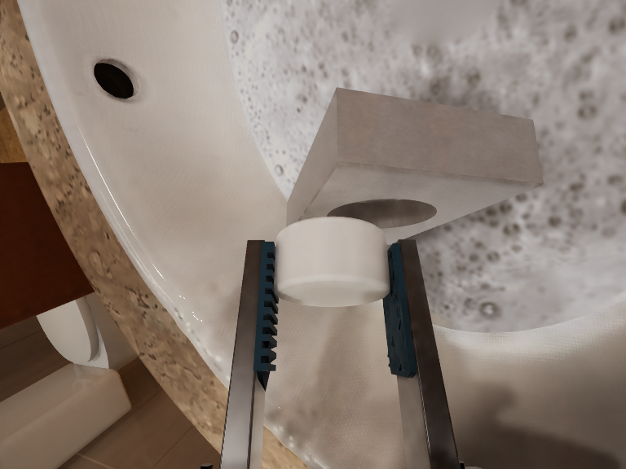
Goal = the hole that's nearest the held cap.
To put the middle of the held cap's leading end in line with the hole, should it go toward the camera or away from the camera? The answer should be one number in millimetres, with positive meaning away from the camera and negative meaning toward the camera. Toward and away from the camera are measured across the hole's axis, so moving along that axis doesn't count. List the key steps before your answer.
Leading end at (330, 241), hole at (379, 216)
Gap along the axis ≈ 10.7 mm
Pushed straight in, it lands at (330, 213)
Its miss has a component of 4.1 px toward the camera
Scale that way ≈ 0.71 px/mm
Offset = 4.1 / 0.71 = 5.8 mm
=> 5.8
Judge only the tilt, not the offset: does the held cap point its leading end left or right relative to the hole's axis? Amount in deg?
left, 2 degrees
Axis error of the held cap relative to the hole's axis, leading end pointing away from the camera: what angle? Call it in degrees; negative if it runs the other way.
13
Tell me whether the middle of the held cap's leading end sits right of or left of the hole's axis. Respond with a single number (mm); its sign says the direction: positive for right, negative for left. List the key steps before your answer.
Leading end at (330, 241), hole at (379, 216)
Gap along the axis ≈ 10.7 mm
Pushed straight in, it lands at (330, 213)
Its miss has a component of 49.3 px left
Scale that way ≈ 2.59 px/mm
Offset = 49.3 / 2.59 = 19.0 mm
=> -19.0
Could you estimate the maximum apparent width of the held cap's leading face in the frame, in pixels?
110 px
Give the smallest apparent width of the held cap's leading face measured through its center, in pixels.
45 px
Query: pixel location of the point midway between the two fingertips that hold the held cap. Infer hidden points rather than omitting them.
(329, 254)
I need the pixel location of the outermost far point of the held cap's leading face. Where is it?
(334, 259)
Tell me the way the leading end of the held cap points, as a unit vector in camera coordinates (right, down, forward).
[0.01, -0.90, 0.43]
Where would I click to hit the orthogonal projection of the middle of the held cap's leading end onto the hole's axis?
(380, 243)
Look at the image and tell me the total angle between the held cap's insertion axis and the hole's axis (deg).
13 degrees
